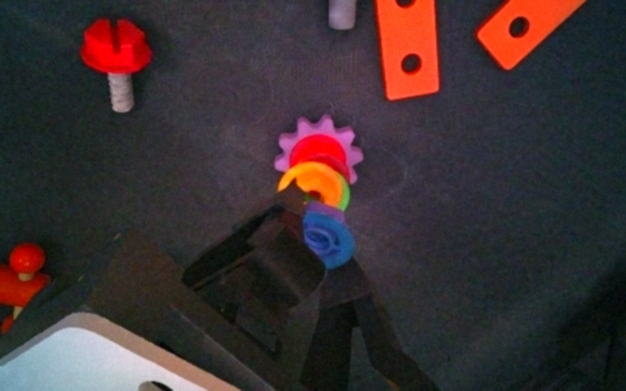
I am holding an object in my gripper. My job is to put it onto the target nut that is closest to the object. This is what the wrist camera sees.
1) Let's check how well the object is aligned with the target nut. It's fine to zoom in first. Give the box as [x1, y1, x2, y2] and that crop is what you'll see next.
[240, 130, 400, 290]
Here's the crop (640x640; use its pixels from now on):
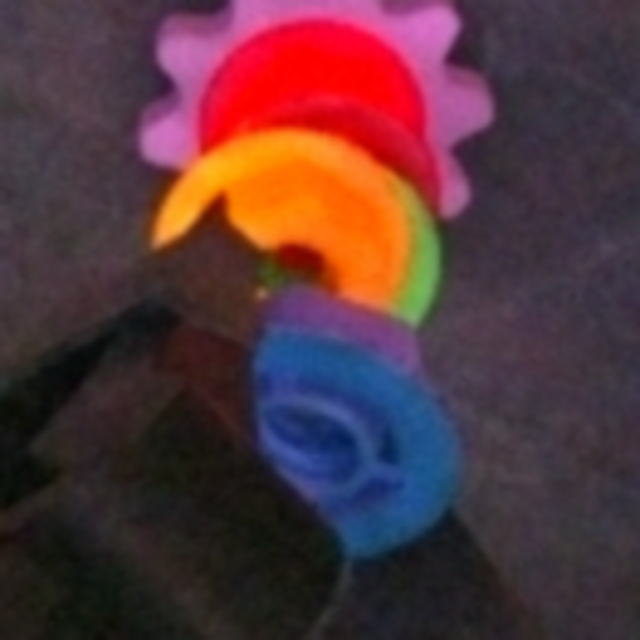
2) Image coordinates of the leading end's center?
(319,374)
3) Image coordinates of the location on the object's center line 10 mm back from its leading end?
(304,436)
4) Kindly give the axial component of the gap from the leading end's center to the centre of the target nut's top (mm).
28.7
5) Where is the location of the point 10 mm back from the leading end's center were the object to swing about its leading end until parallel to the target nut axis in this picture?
(327,422)
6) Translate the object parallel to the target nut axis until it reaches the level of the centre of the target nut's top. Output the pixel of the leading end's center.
(301,257)
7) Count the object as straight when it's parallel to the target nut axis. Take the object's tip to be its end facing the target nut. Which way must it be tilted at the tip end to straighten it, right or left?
left
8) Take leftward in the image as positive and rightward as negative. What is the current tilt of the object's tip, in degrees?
-15°
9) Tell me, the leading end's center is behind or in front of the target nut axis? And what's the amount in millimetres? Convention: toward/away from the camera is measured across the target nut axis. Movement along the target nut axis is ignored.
4.5 mm in front
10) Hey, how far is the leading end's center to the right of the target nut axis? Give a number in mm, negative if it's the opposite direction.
2.2
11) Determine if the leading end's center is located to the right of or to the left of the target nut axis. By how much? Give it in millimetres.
2.2 mm right
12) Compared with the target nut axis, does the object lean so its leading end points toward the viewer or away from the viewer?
Toward
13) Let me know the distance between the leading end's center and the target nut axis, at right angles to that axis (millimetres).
5.0
